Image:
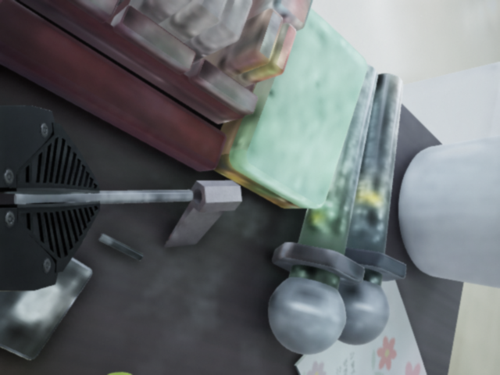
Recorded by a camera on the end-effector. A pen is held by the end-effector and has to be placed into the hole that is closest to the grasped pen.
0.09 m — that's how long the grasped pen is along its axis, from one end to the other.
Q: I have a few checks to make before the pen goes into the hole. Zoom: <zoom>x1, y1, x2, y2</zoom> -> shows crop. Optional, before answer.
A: <zoom>140, 150, 240, 250</zoom>
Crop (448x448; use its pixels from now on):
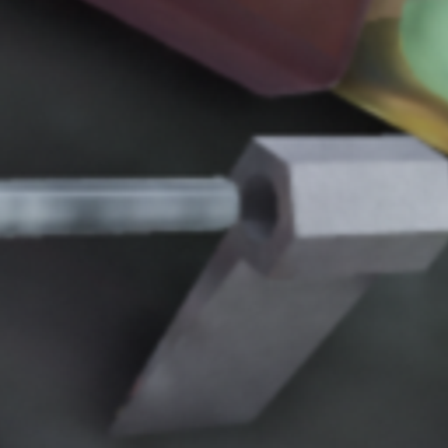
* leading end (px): [228, 203]
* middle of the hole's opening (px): [259, 208]
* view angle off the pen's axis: 58 degrees
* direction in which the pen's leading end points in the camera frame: [0.77, -0.01, 0.64]
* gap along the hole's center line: 2.6 mm
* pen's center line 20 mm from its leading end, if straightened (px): [85, 207]
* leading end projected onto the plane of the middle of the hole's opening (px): [245, 202]
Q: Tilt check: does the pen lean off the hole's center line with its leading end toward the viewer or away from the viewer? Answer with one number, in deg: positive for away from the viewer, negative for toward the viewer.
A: 0
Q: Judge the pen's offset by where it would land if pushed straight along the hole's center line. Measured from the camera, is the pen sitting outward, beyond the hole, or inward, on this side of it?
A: Outward
